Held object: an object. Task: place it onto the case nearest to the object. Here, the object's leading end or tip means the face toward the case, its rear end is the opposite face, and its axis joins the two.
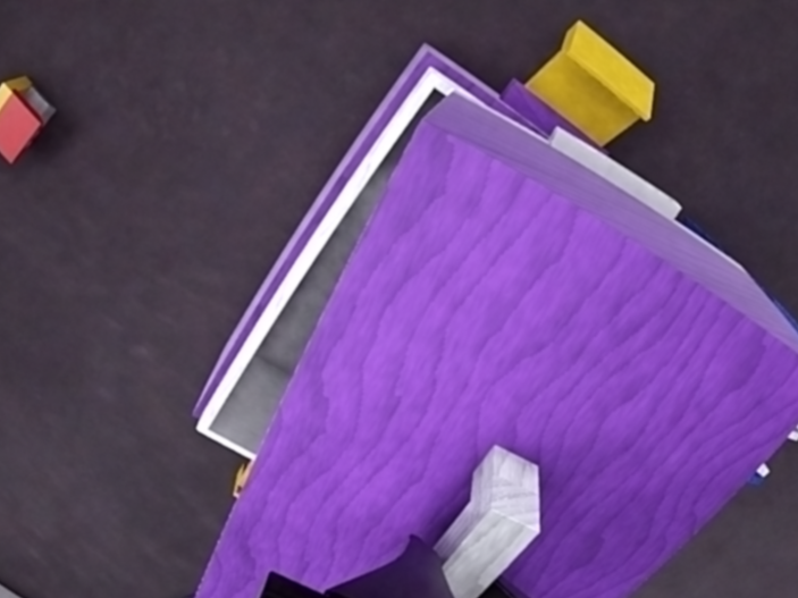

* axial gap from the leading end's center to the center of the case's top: 14 mm
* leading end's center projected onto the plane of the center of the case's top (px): [467, 368]
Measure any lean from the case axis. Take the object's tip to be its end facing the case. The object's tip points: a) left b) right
b
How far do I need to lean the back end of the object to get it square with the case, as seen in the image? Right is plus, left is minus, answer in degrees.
8°
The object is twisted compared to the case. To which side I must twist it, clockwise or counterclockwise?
Clockwise
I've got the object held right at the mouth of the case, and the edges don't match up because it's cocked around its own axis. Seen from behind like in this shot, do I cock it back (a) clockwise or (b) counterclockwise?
a
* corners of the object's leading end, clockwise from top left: [462, 73], [750, 253], [470, 591], [252, 489]
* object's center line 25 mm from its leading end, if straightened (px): [475, 432]
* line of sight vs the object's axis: 31°
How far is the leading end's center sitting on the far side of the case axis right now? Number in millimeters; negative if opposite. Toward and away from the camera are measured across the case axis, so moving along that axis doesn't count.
11
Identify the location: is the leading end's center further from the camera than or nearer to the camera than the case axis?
further
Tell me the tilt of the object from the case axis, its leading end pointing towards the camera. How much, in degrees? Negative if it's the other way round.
-3
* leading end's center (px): [470, 389]
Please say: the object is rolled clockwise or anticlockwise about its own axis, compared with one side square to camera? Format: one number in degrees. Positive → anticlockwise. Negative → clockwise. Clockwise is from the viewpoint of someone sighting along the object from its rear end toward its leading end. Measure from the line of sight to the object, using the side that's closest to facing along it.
-23
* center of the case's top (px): [409, 345]
